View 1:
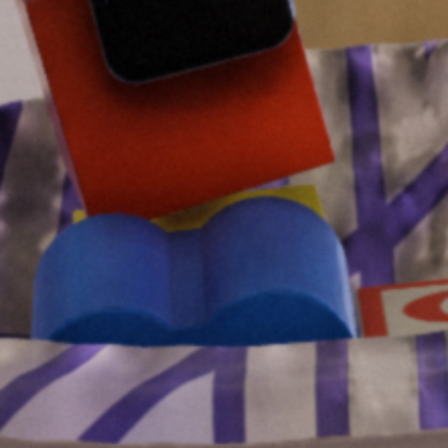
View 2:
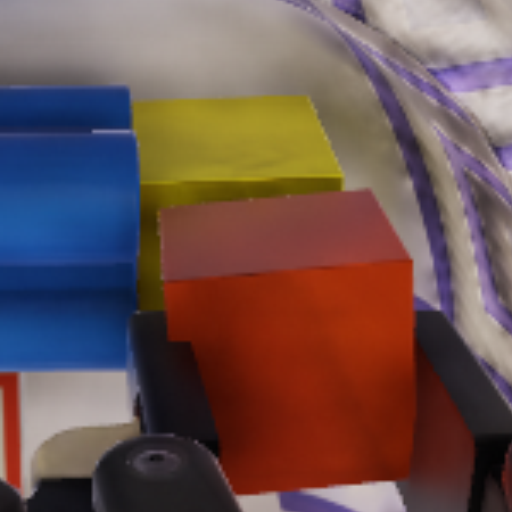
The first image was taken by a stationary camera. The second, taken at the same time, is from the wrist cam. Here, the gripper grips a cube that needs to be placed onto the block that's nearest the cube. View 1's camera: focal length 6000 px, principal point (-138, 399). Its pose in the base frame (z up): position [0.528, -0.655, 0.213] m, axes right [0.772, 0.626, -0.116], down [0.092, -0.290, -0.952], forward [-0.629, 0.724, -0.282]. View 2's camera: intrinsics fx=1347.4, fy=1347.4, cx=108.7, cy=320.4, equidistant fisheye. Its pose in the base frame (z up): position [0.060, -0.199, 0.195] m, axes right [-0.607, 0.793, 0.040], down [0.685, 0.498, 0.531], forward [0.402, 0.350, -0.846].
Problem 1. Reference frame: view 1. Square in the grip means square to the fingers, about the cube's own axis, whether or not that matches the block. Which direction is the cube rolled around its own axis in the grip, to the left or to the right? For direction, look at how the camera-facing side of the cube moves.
right

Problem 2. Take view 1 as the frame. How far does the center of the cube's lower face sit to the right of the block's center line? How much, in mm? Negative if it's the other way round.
1

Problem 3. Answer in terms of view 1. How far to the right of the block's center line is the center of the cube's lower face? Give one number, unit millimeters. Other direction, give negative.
1

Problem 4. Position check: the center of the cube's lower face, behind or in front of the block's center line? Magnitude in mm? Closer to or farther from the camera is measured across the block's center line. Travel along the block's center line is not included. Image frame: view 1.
behind, 4 mm

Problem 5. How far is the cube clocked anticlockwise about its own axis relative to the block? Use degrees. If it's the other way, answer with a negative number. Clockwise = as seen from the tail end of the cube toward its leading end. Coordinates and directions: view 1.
4.4

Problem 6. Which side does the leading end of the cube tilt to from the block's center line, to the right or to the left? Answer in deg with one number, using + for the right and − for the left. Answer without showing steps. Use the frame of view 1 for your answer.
10.0

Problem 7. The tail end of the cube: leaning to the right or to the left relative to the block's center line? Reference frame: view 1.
left

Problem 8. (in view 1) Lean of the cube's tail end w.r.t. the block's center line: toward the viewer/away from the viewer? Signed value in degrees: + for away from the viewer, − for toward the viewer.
-3.2

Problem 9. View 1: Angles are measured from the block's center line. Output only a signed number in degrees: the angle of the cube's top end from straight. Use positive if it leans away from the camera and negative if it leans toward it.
-3.2

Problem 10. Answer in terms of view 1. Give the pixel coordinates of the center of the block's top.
(200, 226)

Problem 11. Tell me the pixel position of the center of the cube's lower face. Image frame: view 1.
(198, 165)

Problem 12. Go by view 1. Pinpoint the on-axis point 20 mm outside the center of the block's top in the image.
(183, 58)

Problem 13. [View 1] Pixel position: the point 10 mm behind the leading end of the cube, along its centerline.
(175, 86)

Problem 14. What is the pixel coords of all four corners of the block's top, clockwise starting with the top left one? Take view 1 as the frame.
(70, 208), (316, 180), (335, 244), (79, 273)

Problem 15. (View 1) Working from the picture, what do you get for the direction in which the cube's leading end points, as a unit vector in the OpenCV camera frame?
[0.29, 0.90, 0.32]

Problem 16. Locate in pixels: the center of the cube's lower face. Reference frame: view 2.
(272, 297)

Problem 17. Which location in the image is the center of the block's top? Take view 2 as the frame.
(238, 271)

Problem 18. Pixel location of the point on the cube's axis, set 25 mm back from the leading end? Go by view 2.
(292, 372)

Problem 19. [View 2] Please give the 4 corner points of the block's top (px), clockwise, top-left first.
(133, 182), (346, 174), (334, 353), (137, 362)

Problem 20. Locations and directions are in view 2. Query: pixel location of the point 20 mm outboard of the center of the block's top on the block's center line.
(257, 350)

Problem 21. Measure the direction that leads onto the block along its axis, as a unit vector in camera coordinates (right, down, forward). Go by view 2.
[-0.04, -0.53, 0.85]

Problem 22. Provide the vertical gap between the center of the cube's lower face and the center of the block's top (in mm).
6 mm

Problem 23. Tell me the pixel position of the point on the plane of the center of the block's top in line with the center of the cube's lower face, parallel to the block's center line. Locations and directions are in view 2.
(266, 274)

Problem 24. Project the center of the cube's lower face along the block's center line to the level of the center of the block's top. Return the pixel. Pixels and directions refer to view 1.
(203, 217)
